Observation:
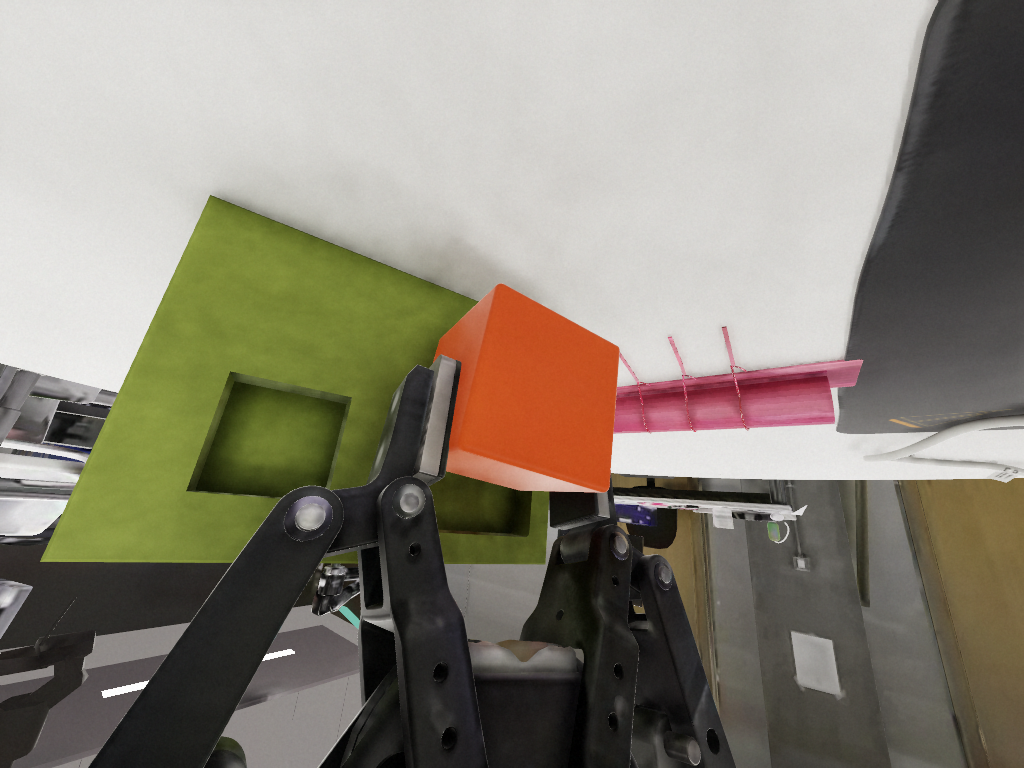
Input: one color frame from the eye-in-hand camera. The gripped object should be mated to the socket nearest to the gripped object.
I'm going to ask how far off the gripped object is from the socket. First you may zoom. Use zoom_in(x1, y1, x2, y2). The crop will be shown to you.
zoom_in(220, 230, 590, 600)
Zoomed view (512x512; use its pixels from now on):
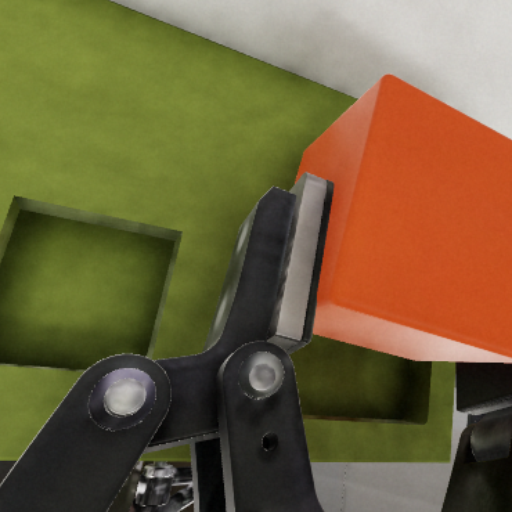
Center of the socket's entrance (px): (364, 330)
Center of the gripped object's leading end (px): (360, 256)
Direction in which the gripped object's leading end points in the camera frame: [-0.52, 0.24, 0.82]
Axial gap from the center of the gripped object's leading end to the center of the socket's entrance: 8.9 mm
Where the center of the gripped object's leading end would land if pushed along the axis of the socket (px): (347, 260)
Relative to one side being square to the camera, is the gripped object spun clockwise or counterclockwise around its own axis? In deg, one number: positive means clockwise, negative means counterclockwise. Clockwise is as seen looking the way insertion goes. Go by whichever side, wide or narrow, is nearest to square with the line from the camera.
36.0
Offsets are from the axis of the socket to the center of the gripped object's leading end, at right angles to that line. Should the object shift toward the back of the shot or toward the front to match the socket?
Toward the back
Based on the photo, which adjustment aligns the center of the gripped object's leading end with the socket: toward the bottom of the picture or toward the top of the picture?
Down
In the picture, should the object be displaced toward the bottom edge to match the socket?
Yes
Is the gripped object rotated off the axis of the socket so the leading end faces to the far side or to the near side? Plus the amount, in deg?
Far side, 0.5°
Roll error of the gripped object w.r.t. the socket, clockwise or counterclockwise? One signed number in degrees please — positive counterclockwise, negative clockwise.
-6.2
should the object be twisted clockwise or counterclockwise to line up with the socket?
counterclockwise
